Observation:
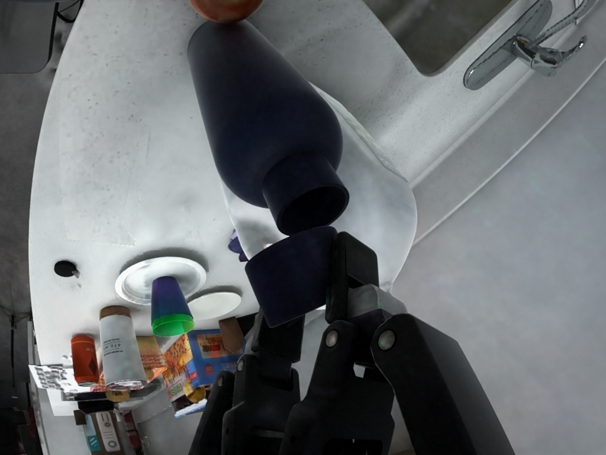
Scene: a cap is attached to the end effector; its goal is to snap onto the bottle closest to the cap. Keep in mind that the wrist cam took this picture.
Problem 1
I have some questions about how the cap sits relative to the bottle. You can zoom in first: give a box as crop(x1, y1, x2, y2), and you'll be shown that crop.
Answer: crop(130, 90, 410, 370)
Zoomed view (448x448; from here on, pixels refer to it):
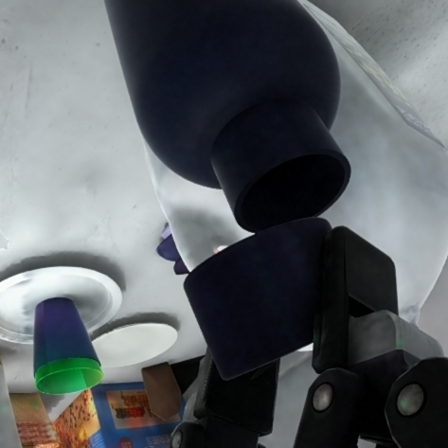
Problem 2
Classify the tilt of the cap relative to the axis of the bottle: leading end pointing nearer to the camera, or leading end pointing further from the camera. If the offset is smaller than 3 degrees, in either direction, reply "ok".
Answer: nearer
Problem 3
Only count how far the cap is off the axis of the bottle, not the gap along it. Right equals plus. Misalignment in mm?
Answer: -16.7 mm
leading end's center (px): [256, 254]
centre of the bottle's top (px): [294, 194]
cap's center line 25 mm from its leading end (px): [295, 340]
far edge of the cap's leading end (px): [266, 266]
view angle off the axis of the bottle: 58 degrees
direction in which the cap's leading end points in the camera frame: [-0.41, -0.87, 0.27]
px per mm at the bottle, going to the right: 3.5
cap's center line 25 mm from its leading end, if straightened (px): [293, 336]
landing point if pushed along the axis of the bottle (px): [239, 216]
